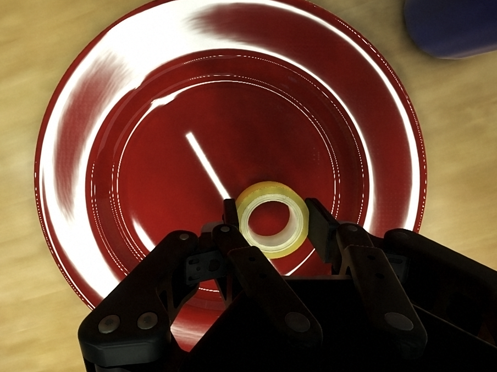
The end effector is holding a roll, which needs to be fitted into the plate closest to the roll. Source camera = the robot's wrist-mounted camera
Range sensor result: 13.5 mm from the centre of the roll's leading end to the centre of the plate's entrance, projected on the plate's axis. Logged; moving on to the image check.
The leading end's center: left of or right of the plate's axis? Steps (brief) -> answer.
Leading end at (267, 215), plate at (223, 200)
Gap along the axis ≈ 13.5 mm
Pushed straight in, it lands at (264, 208)
Its miss has a component of 38.8 px right
Scale that way ≈ 1.46 px/mm
Offset = 38.8 / 1.46 = 26.6 mm
Final answer: right
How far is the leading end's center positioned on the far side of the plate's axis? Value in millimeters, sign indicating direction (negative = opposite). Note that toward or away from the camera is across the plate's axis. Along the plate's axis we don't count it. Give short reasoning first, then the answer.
Leading end at (267, 215), plate at (223, 200)
Gap along the axis ≈ 13.5 mm
Pushed straight in, it lands at (264, 208)
Its miss has a component of 15.5 px away from the camera
Scale that way ≈ 1.4 px/mm
Offset = 15.5 / 1.4 = 11.1 mm
Final answer: 11.1
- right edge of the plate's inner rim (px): (374, 173)
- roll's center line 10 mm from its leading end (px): (270, 221)
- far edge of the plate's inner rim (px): (248, 326)
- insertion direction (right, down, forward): [0.05, -0.19, 0.98]
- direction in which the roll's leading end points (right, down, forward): [0.00, -0.21, 0.98]
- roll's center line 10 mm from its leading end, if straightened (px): (269, 220)
